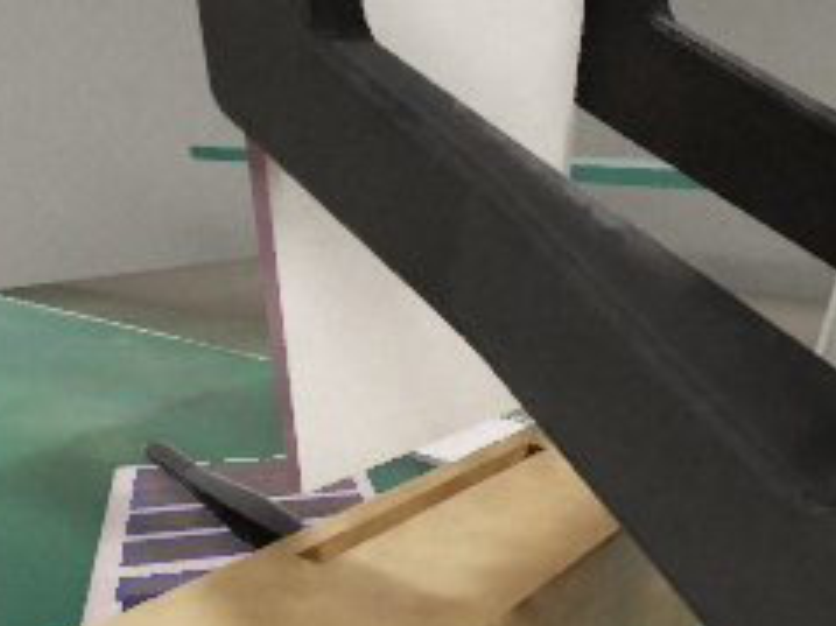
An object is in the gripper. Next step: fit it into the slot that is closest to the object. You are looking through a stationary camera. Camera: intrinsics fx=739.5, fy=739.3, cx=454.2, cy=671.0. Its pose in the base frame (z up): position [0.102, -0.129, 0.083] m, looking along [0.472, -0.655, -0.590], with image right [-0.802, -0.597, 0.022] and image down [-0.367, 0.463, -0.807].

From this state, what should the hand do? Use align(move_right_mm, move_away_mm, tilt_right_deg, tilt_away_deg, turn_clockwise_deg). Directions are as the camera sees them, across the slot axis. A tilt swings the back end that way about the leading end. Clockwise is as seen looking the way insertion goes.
align(0.8, -6.6, -1, 3, -6)
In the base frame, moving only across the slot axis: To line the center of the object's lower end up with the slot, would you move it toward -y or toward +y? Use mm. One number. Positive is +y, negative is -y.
4.8
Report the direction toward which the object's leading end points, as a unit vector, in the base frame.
[0.04, -0.04, -1.00]
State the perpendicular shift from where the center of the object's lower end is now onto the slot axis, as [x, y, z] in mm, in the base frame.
[-4.7, 4.8, 0.0]
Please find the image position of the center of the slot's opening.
(440, 493)
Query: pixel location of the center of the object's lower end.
(434, 437)
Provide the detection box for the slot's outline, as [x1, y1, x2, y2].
[294, 442, 547, 565]
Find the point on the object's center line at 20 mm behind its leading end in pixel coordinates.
(437, 262)
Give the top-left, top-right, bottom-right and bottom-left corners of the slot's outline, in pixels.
(294, 554), (525, 442), (547, 448), (319, 565)
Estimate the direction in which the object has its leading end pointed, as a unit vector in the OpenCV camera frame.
[-0.03, 0.77, 0.63]
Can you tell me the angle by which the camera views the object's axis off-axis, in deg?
68
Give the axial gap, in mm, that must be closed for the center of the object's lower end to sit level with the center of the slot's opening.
4.8 mm
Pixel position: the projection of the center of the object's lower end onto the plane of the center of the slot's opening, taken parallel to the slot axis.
(433, 473)
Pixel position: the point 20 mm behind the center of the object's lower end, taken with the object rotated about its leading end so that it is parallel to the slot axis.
(435, 261)
